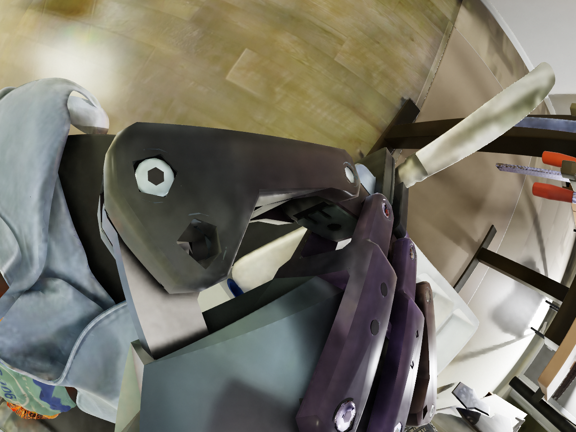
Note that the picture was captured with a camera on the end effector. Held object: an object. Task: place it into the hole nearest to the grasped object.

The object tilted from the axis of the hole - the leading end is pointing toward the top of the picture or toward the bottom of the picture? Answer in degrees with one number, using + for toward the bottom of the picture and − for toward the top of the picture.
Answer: 1
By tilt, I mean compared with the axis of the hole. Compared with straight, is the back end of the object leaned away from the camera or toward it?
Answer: Away from the camera
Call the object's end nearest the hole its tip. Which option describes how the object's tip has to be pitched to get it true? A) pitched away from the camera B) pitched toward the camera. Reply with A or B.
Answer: A
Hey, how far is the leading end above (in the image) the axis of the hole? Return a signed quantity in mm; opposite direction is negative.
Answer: 9.3
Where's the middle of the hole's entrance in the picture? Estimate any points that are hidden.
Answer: (241, 297)
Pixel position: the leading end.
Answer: (236, 282)
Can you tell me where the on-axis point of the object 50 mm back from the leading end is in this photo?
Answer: (303, 242)
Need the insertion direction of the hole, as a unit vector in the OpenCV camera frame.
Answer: [-0.72, 0.50, 0.48]
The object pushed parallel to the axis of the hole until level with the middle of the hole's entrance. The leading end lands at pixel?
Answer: (233, 283)
